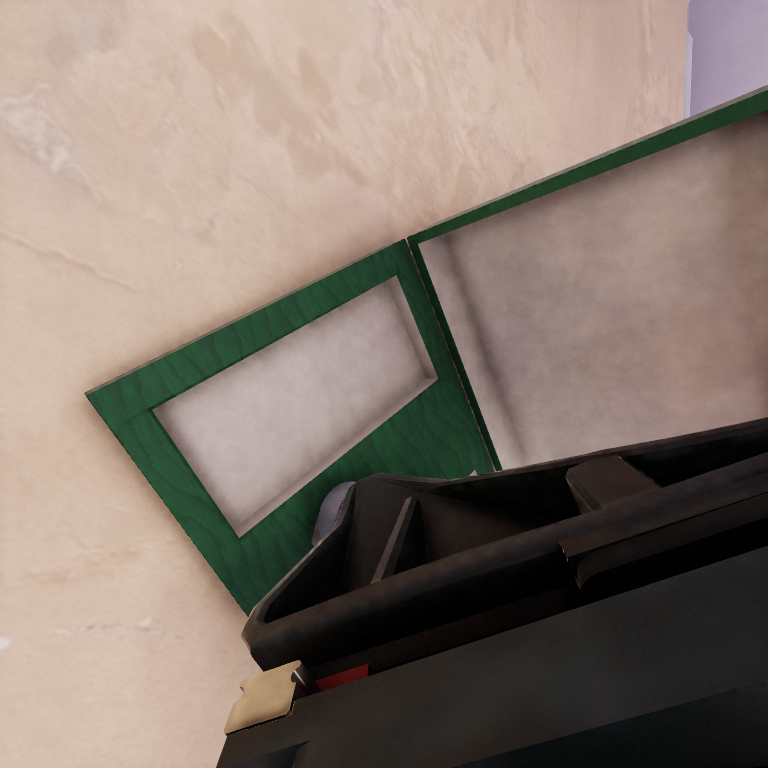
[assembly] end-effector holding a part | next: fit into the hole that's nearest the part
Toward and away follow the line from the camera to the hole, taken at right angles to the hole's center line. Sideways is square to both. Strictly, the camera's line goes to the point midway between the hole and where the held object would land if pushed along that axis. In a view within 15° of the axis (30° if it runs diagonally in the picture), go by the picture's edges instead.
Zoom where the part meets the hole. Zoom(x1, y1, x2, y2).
zoom(260, 430, 440, 610)
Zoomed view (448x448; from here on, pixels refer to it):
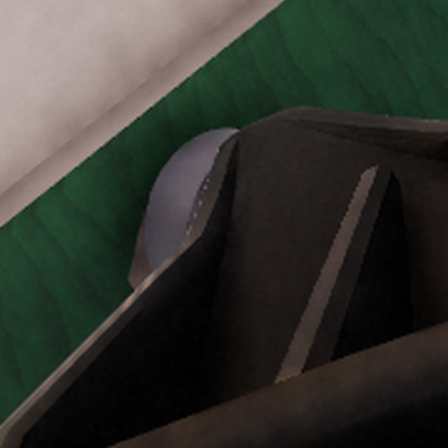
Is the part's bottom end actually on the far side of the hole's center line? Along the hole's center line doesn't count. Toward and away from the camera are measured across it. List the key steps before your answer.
Leading end at (216, 216), hole at (223, 244)
Gap along the axis ≈ 2.2 mm
Pushed straight in, it lands at (208, 212)
Its miss has a component of 27.1 px to the near side
Scale that way ≈ 5.27 px/mm
Offset = 27.1 / 5.27 = 5.1 mm
So: No
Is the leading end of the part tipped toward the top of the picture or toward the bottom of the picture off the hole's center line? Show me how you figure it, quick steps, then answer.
Leading end at (216, 216)
10 mm back along its center line: (256, 227)
If it were straight, that would be at (254, 236)
The difference has a component of 8.7 px toward the top of the picture
At about 7.41 px/mm, that's 8.7 / 7.41 = 1.2 mm
Its rear end leans asin(1.2 / 10) = 7° that way, so its leading end points toward the bottom of the picture
So: Down
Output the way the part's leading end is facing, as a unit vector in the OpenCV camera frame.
[-0.64, 0.08, 0.77]
